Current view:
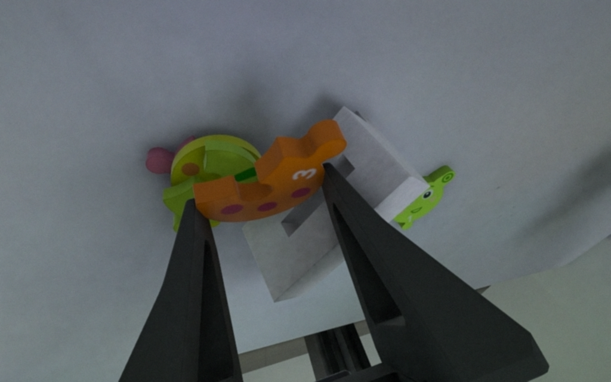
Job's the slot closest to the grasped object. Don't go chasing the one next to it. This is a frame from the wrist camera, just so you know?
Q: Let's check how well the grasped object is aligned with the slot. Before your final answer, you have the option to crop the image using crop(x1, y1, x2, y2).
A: crop(170, 80, 390, 300)
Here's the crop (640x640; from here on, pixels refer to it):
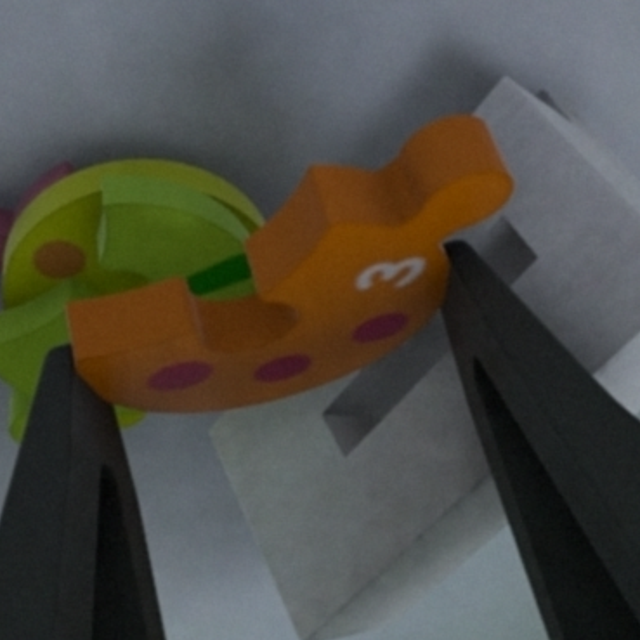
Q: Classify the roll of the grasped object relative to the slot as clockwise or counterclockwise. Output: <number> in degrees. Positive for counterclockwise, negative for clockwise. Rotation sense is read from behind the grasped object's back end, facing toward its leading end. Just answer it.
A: -14
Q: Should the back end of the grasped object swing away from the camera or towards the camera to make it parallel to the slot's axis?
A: away
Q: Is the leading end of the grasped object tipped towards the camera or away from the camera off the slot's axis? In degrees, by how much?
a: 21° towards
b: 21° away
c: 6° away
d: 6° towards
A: c
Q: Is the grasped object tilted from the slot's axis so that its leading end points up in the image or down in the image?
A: down
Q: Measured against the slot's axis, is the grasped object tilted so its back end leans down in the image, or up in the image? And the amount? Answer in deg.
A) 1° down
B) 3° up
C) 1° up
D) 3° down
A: B
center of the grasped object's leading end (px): (371, 336)
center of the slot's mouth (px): (419, 343)
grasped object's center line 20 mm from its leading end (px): (289, 313)
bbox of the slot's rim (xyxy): [321, 214, 538, 458]
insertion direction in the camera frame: [0.64, 0.14, 0.76]
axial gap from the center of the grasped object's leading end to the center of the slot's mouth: 12 mm
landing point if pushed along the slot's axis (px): (418, 345)
